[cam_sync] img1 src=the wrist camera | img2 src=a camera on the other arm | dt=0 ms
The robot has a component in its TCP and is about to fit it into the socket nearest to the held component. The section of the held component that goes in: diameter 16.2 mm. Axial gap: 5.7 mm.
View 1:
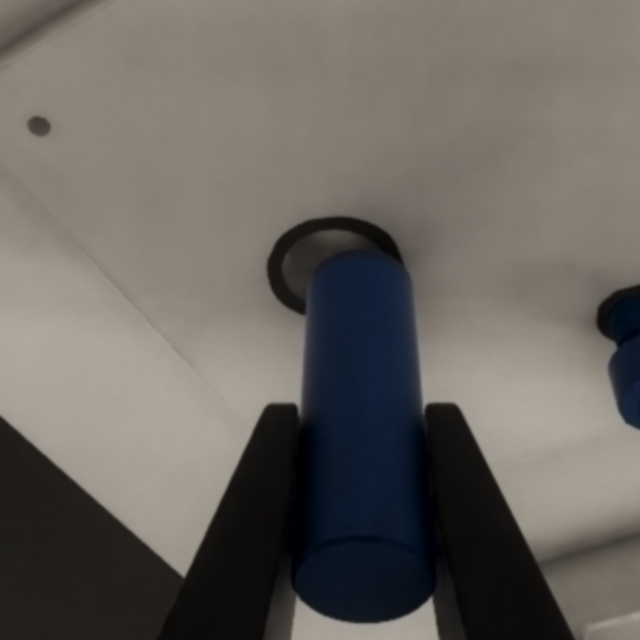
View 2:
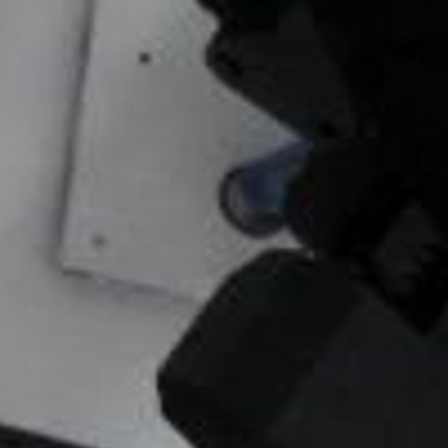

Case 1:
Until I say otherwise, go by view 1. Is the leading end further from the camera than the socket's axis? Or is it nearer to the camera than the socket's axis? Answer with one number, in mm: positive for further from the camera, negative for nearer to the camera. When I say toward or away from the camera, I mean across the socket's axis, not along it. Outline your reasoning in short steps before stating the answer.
View 1: leading end at (360, 288), socket at (335, 272)
View 2: leading end at (265, 185), socket at (254, 201)
Let g be the gap along the axis, d the offset away from view 1's camera, and s the offset to the right in view 1
s ≈ 3.9 mm
In view 1 it looks 2.3 mm out along the axis: 0.65 g + 0.76 d - 0.02 s = 2.3
In view 2 it looks -3.3 mm across the axis (down is positive): 0.89 d - 0.45 s = -3.3
Solving: g = 5.7 mm, d = -1.7 mm
=> -1.7
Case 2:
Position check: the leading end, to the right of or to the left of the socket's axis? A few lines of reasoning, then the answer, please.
Leading end at (360, 288), socket at (335, 272)
Gap along the axis ≈ 5.7 mm
Pushed straight in, it lands at (360, 264)
Its miss has a component of 24.9 px to the right
Scale that way ≈ 6.31 px/mm
Offset = 24.9 / 6.31 = 3.9 mm
=> right
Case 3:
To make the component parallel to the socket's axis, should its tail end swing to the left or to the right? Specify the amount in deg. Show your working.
Leading end at (360, 288)
30 mm back along its center line: (361, 441)
If it were straight, that would be at (359, 444)
The difference has a component of 1.8 px to the right
At about 7.87 px/mm, that's 1.8 / 7.87 = 0.2 mm
Its tail end leans asin(0.2 / 30) = 0° that way
=> 0°
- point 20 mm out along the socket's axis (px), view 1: (332, 363)
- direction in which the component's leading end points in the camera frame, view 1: [0.04, -0.56, 0.82]
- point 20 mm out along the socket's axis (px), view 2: (281, 191)
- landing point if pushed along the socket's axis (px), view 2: (257, 188)
